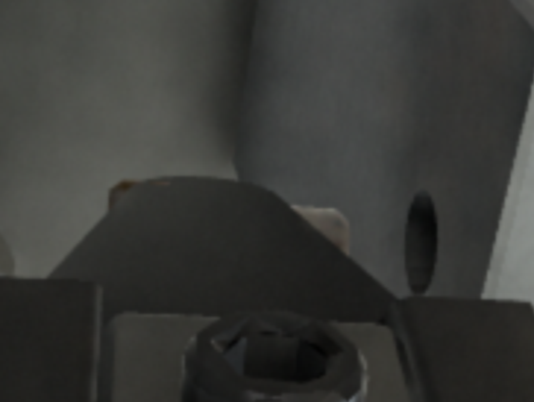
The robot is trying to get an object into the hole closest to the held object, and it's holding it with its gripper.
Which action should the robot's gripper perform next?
Tilt the object's rear end 12 degrees toward the viewer, pivoting on its leading end. Move the object 4 mm toward the viewer. Then guide it straight in.

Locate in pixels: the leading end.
(347, 246)

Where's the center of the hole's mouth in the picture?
(420, 243)

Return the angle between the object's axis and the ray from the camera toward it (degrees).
84 degrees

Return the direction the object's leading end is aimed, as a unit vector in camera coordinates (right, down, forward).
[1.00, 0.04, 0.05]

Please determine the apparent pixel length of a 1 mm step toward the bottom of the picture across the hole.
18.6

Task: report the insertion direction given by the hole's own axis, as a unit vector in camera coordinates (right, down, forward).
[0.97, 0.04, 0.26]

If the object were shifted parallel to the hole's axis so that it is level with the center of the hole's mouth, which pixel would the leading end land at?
(396, 247)

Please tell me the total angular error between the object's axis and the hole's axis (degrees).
12 degrees
